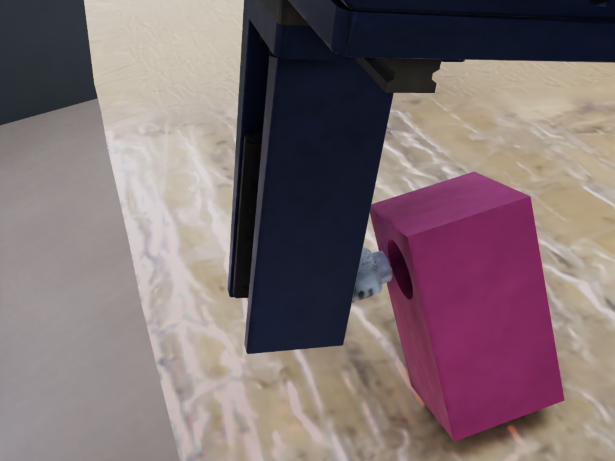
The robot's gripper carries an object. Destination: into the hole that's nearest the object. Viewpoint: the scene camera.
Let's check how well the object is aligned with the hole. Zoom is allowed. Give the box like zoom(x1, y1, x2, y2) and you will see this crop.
zoom(330, 210, 450, 330)
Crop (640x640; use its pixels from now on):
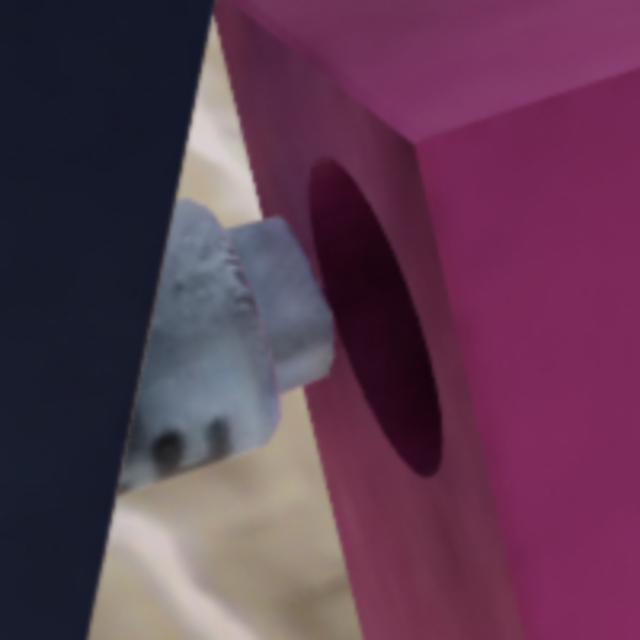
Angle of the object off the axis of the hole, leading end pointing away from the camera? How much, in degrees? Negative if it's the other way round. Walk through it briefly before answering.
Leading end at (310, 293)
10 mm back along its center line: (133, 351)
If it were straight, that would be at (133, 352)
The difference has a component of 0.4 px away from the camera
At about 3.41 px/mm, that's 0.4 / 3.41 = 0.1 mm
Its tail end leans asin(0.1 / 10) = 1° that way, so its leading end points towards the camera
Answer: -1
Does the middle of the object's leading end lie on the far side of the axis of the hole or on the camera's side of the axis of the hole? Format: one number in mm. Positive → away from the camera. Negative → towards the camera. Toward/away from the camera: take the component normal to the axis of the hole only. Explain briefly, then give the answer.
Leading end at (310, 293), hole at (374, 316)
Gap along the axis ≈ 1.5 mm
Pushed straight in, it lands at (336, 284)
Its miss has a component of 25.1 px away from the camera
Scale that way ≈ 4.49 px/mm
Offset = 25.1 / 4.49 = 5.6 mm
Answer: +5.6
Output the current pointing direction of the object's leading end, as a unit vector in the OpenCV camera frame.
[0.95, -0.30, 0.13]
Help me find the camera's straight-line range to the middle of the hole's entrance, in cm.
21.1 cm
